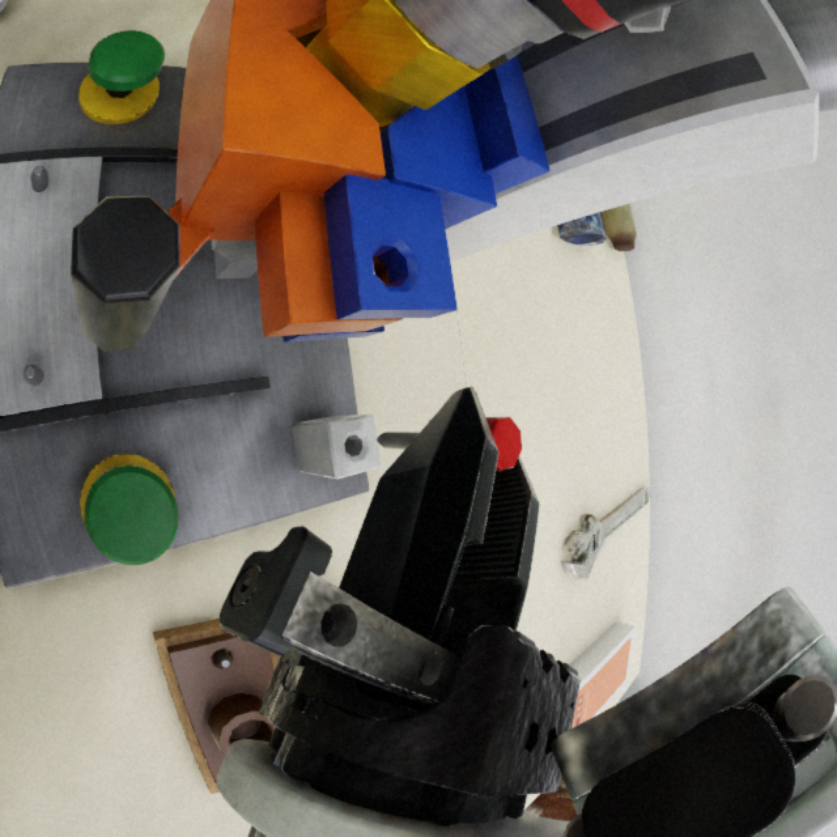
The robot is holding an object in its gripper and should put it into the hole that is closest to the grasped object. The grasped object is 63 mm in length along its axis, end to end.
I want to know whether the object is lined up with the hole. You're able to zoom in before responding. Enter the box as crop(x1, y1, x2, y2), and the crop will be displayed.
crop(290, 360, 430, 500)
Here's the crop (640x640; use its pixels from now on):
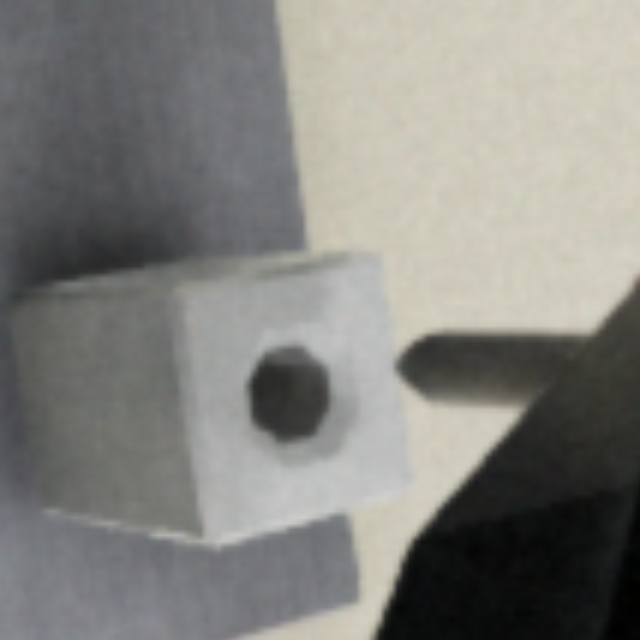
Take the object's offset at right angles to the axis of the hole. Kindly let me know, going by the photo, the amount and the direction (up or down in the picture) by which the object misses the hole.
Up, 2.9 mm
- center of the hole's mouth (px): (301, 394)
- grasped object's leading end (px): (406, 366)
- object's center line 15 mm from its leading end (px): (514, 370)
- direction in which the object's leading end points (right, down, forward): [-0.65, 0.02, 0.76]
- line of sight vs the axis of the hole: 33°
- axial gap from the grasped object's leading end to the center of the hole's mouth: 17.4 mm
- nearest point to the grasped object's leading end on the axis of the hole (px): (411, 400)
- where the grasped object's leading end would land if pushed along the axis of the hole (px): (296, 363)
